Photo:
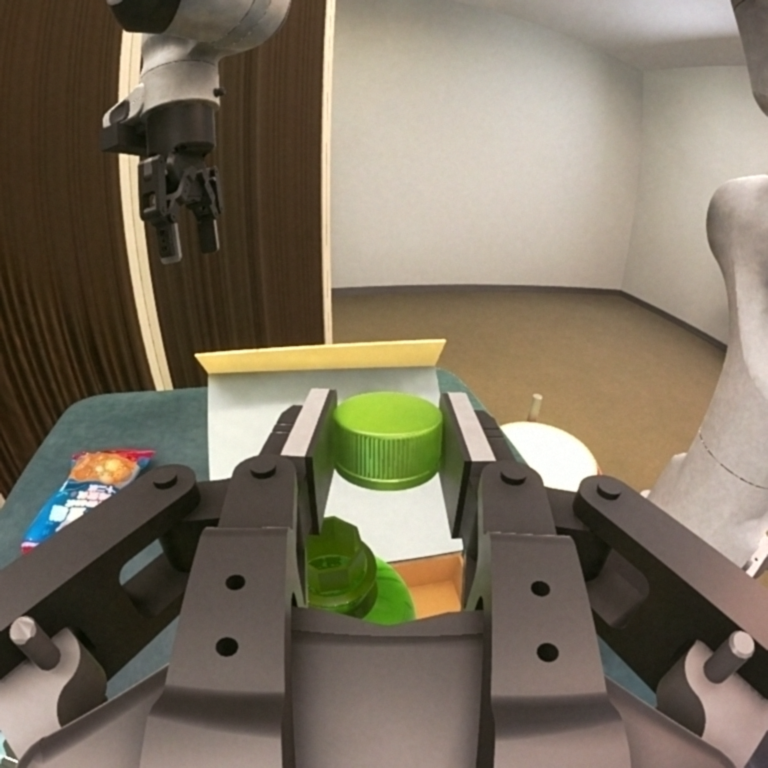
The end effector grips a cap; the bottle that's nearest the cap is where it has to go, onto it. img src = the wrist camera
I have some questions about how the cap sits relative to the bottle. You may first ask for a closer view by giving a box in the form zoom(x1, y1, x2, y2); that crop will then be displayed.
zoom(220, 330, 530, 640)
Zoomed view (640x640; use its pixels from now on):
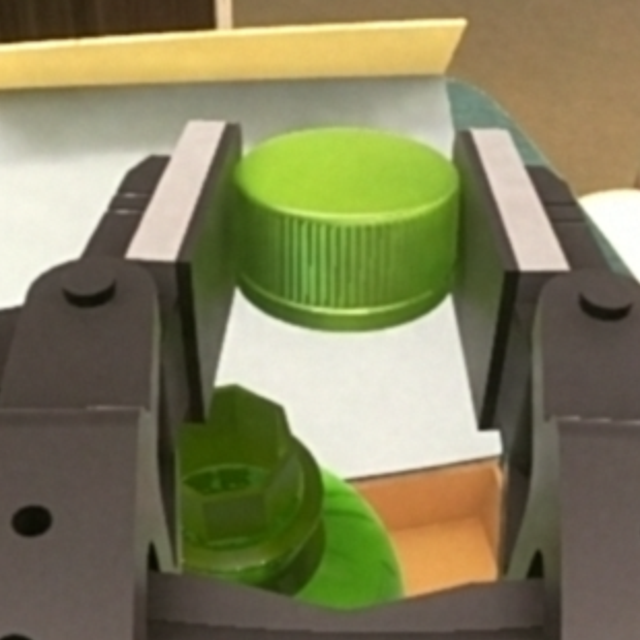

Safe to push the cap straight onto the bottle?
No. Swing the cap's tail end 10° to the near side, pivoting on its lower end. Shift the cap 19.2 mm left and 4.1 mm to the near side. Then slide it straight on.
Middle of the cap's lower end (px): x=344, y=270
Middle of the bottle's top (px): x=219, y=440
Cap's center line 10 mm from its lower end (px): x=345, y=206
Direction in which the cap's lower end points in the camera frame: [-0.02, 0.94, 0.33]
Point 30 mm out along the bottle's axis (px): x=204, y=304
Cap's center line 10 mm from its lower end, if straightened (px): x=346, y=212
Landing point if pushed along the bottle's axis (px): x=338, y=417
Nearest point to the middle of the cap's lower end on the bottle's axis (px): x=203, y=294
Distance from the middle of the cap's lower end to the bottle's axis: 19.6 mm
